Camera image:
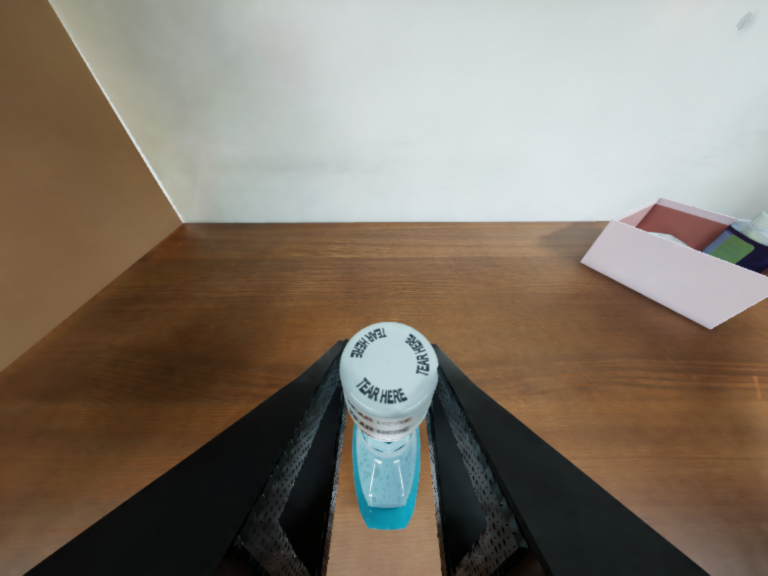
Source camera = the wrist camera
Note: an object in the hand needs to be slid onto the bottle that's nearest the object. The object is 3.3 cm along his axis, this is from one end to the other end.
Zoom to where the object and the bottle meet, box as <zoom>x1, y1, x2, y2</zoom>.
<zoom>300, 330, 440, 470</zoom>
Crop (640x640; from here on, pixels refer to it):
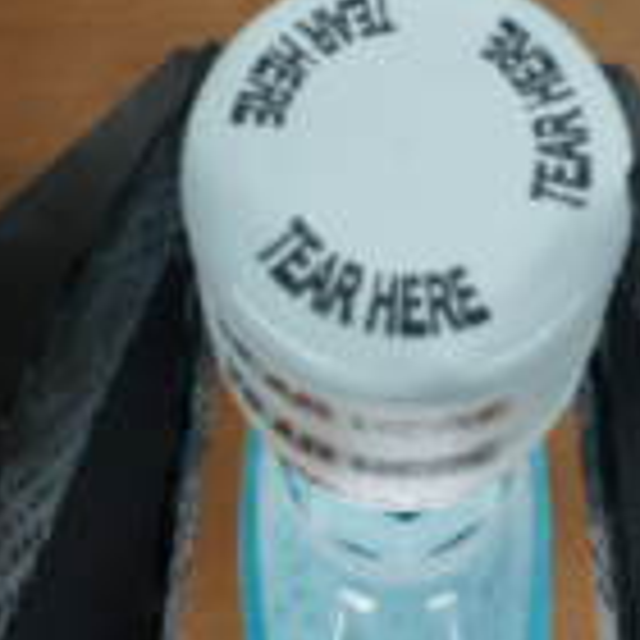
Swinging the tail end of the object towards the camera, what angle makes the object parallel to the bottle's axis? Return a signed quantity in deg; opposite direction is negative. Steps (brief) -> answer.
If it were straight, the object would be seen about 21° from end-on
It's seen about 18° from end-on
Its tail end leans 21 - 18 = 3° closer to the camera, so its bottom points farther from the camera
So: -3
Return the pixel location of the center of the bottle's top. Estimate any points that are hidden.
x=398, y=387
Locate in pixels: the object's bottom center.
x=400, y=305
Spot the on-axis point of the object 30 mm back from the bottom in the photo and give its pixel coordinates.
x=407, y=158
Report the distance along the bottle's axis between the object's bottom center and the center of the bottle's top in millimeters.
20.9 mm
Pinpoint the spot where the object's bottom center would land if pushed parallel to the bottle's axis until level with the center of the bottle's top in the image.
x=396, y=383
